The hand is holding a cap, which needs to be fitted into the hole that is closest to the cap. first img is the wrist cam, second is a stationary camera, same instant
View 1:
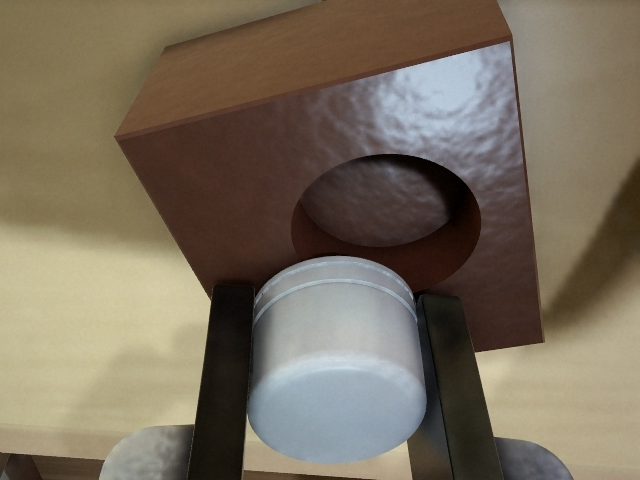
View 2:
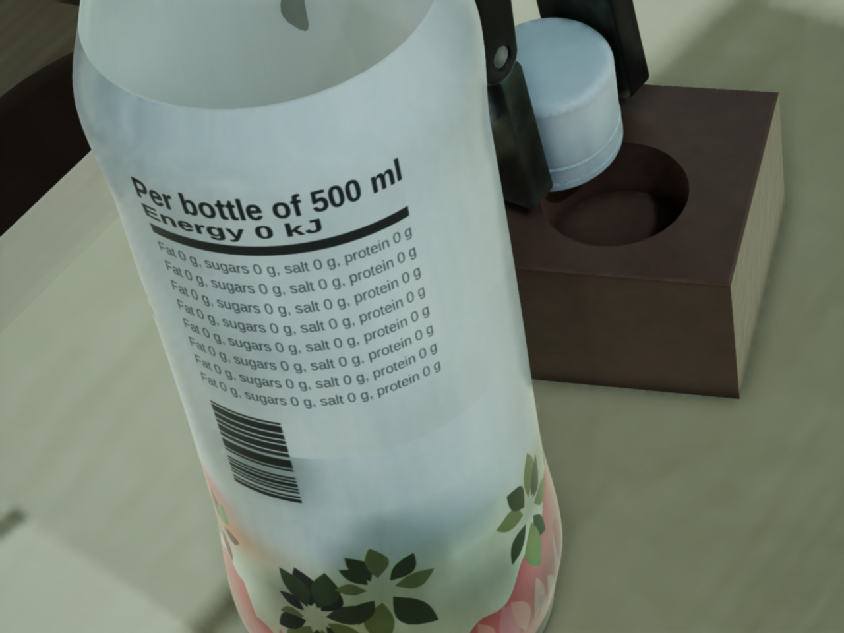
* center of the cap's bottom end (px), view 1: (333, 315)
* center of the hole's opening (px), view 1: (384, 232)
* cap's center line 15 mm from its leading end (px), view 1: (337, 378)
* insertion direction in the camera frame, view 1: [0.05, -0.65, 0.76]
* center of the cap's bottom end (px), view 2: (552, 140)
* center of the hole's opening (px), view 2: (614, 193)
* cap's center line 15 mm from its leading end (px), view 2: (544, 91)
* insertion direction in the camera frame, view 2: [0.14, 0.70, 0.70]
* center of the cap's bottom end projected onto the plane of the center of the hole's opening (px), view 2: (553, 145)
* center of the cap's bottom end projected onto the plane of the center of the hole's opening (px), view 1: (333, 309)
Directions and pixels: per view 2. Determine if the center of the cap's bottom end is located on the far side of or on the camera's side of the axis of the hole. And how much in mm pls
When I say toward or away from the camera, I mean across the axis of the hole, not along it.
18 mm to the far side
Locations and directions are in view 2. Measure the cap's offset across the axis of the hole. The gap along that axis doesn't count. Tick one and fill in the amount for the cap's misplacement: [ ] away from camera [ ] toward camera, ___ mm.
Away from camera, 18 mm
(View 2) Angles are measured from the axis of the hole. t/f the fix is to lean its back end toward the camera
false
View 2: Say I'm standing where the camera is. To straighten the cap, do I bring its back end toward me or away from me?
Away
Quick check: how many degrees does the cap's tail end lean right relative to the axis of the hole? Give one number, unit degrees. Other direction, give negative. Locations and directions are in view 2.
-1
